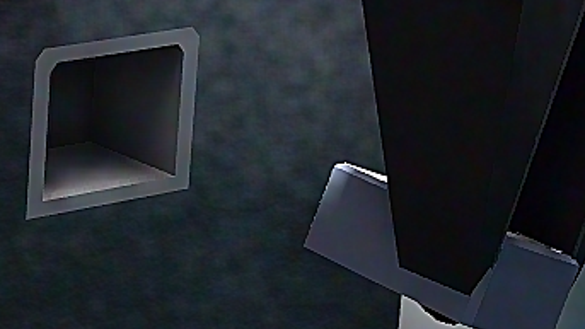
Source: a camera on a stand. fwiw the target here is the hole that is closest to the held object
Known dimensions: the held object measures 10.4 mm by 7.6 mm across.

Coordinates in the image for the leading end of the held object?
(357, 214)

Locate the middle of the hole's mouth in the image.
(114, 121)

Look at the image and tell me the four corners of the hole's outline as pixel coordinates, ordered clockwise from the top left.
(50, 63), (184, 43), (174, 176), (42, 201)

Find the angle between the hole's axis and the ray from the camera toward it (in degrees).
44 degrees

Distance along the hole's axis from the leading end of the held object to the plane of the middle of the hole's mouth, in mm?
19.7 mm

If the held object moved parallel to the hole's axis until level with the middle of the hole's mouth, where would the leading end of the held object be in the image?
(199, 151)

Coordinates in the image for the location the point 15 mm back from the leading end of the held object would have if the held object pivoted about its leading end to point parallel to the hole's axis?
(493, 268)

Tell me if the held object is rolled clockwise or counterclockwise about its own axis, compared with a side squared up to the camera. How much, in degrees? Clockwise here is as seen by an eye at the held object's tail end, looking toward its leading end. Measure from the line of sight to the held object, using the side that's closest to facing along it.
counterclockwise, 5 degrees

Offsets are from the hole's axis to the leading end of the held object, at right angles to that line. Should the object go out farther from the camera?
No

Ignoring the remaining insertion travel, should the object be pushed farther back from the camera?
No.

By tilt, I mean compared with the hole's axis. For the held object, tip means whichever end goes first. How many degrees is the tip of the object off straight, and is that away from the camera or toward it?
2°, away from the camera

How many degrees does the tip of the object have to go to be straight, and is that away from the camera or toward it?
2°, toward the camera

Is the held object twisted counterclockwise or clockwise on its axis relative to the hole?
clockwise

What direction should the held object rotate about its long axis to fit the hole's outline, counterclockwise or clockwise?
counterclockwise
